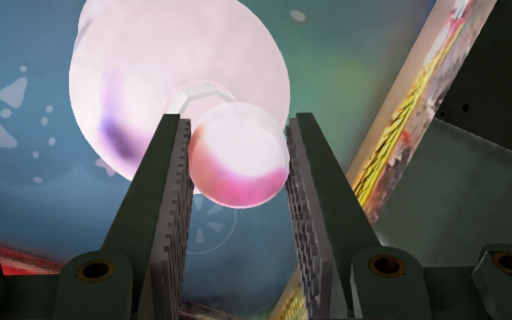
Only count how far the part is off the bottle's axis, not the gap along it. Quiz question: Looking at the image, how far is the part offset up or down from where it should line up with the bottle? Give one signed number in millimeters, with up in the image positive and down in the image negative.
-4.3 mm

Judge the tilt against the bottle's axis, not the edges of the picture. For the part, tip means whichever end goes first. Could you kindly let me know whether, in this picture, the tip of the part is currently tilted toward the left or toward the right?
The tip is tilted toward the right.

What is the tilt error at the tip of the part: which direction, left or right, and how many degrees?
Right, 14.0°

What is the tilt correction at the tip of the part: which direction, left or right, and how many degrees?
Left, 14.0°

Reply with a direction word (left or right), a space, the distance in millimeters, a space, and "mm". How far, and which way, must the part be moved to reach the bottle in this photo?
left 6.6 mm

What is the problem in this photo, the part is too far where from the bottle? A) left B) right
B
